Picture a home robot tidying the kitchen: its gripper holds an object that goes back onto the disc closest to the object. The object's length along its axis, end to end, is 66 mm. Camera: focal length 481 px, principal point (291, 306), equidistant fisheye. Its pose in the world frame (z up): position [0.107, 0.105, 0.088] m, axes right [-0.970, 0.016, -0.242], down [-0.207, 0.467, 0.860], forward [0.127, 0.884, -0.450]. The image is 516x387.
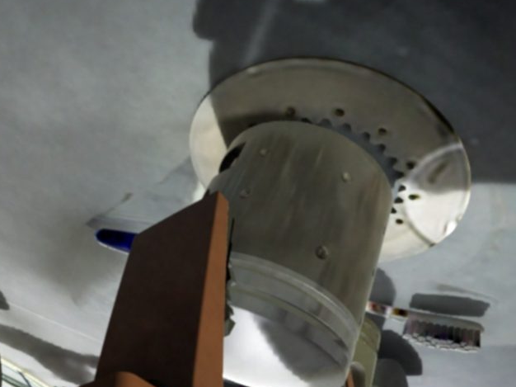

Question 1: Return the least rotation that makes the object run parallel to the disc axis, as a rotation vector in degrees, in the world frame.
[1, -3, 0]

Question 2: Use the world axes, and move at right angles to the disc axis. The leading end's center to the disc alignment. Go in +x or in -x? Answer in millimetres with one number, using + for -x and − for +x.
4.9

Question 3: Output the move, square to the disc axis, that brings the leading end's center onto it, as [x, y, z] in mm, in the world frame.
[-4.9, 2.1, 0.0]

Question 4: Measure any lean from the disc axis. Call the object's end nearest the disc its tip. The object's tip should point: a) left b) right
a

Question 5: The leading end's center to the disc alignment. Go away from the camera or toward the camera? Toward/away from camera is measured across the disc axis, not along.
Away

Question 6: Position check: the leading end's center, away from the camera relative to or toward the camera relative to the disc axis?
Toward

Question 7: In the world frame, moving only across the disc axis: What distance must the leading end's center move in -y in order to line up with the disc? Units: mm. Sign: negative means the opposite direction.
-2.1

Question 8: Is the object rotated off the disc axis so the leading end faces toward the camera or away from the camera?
Toward

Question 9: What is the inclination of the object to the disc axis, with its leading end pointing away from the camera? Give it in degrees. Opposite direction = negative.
-1.6

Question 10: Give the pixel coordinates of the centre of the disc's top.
(324, 181)

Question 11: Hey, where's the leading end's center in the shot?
(306, 187)

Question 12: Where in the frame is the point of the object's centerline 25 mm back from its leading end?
(283, 247)

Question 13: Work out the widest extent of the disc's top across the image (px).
288

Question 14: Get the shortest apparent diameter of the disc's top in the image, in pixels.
196

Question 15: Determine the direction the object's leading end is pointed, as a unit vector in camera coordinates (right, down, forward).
[0.30, -0.85, 0.42]

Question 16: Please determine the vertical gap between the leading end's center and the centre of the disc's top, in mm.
6.2

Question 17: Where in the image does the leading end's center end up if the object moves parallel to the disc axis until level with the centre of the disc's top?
(310, 174)

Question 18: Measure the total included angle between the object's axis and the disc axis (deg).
3.5
